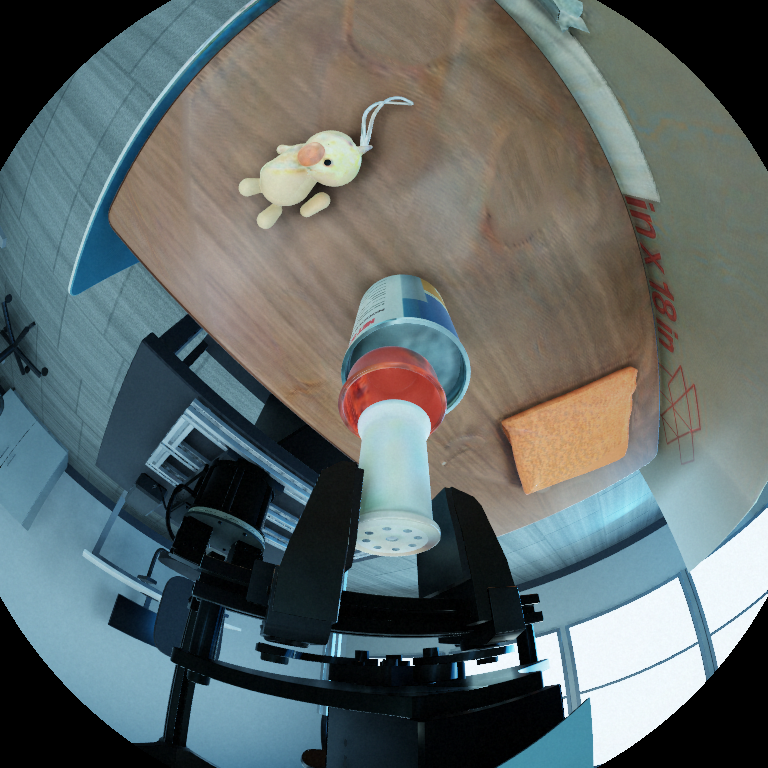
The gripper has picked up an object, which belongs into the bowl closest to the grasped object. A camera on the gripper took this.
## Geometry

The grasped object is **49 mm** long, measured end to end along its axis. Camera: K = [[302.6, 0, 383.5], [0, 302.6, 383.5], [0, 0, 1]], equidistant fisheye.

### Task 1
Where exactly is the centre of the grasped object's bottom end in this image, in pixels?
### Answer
[394, 426]
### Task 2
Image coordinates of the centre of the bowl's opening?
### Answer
[392, 410]
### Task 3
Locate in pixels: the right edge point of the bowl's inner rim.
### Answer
[441, 410]
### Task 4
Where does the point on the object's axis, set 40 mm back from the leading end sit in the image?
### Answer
[392, 515]
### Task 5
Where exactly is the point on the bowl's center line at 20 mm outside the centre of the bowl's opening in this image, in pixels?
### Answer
[392, 444]
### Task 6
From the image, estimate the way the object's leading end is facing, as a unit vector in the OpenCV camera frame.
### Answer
[0.04, -0.60, 0.80]
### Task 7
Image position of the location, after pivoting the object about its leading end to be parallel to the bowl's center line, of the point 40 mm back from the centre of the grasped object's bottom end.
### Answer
[393, 514]
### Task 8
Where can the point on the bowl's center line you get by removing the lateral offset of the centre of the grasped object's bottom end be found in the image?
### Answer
[392, 426]
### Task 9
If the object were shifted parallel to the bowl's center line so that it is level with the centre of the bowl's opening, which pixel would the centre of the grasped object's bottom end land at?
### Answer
[394, 410]
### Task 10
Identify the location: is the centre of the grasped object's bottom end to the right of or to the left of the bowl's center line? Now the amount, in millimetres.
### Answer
right, 0.8 mm
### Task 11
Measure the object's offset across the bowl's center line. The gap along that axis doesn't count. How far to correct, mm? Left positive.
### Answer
0.8 mm
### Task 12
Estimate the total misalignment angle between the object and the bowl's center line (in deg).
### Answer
1.0°
